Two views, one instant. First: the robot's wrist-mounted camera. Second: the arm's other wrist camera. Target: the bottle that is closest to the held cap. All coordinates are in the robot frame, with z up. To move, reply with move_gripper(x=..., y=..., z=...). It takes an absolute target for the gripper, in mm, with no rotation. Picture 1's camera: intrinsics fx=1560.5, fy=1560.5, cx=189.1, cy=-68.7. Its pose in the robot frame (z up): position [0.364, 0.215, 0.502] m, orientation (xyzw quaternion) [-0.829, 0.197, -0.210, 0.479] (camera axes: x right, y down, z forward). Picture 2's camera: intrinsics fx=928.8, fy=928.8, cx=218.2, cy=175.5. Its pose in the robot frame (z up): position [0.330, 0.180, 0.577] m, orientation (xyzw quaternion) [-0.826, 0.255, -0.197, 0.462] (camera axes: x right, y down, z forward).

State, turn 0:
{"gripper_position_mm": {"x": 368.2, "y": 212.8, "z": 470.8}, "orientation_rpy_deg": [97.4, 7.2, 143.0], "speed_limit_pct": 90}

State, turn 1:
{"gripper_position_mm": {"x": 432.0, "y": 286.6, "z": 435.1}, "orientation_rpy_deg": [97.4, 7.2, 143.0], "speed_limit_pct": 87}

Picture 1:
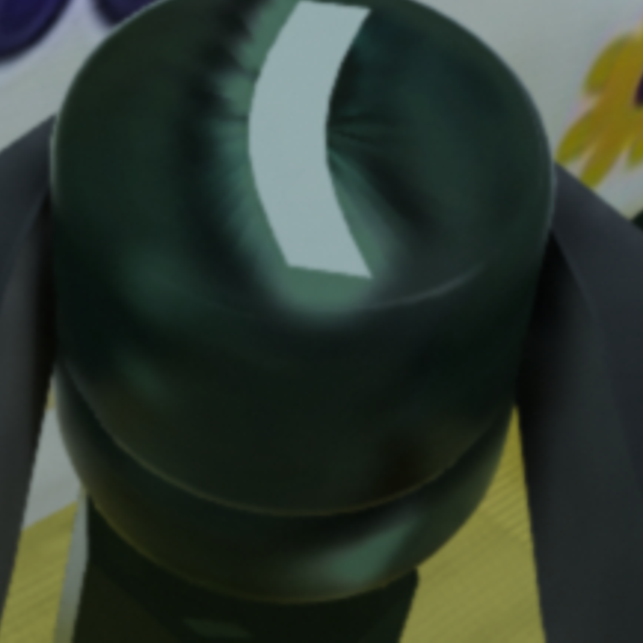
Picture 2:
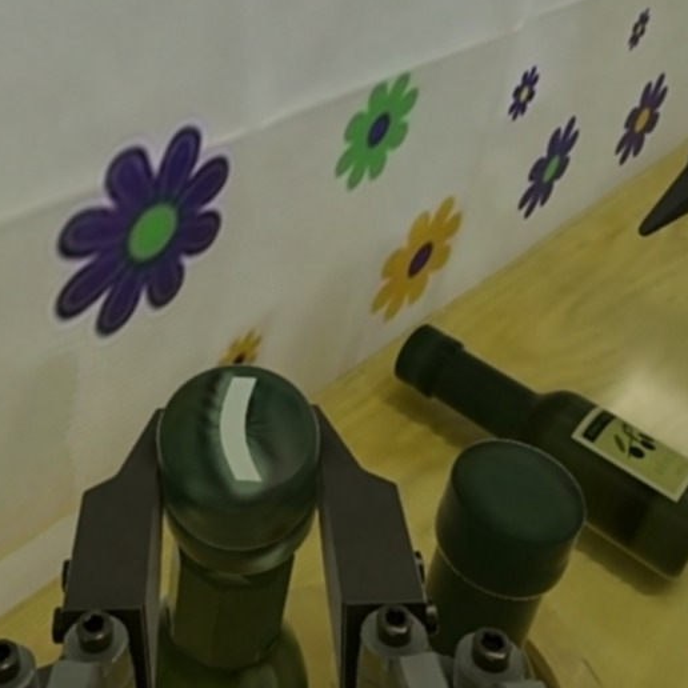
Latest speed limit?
87%
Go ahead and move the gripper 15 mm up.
move_gripper(x=432.0, y=286.6, z=450.1)
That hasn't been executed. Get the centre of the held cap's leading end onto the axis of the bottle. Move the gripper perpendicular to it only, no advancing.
move_gripper(x=432.1, y=286.9, z=435.1)
